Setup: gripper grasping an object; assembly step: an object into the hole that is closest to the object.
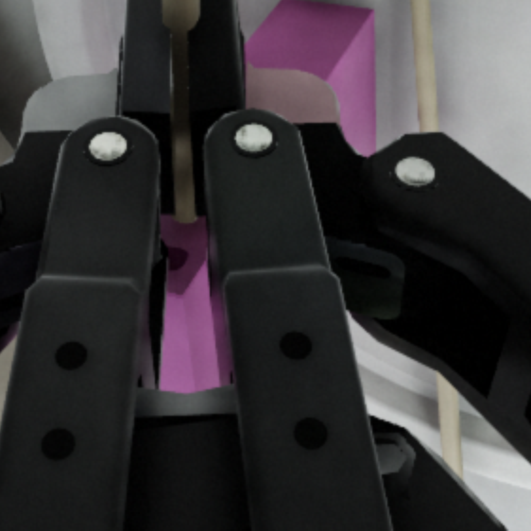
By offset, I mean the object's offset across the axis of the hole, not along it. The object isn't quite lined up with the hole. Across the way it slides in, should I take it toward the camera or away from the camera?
toward

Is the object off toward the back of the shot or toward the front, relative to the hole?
Toward the back

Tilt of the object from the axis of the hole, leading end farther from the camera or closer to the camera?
farther

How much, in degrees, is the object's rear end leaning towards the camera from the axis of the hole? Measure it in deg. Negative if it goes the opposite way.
13

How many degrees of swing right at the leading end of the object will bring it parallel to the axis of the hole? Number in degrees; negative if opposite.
4

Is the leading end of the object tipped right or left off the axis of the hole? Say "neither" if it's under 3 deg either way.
left

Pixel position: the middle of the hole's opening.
(169, 258)

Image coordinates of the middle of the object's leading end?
(185, 213)

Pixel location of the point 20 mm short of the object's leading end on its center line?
(183, 126)

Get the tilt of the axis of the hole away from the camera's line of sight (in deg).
50

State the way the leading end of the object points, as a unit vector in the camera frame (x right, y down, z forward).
[-0.01, 0.72, 0.69]

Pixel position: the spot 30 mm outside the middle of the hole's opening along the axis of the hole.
(146, 93)

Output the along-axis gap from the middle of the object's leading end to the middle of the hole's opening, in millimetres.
1.2

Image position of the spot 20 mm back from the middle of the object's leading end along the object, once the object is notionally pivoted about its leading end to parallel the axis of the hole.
(171, 109)

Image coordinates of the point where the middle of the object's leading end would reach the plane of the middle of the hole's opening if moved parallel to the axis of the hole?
(185, 218)

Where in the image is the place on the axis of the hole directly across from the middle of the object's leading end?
(169, 252)

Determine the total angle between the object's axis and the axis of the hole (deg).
13
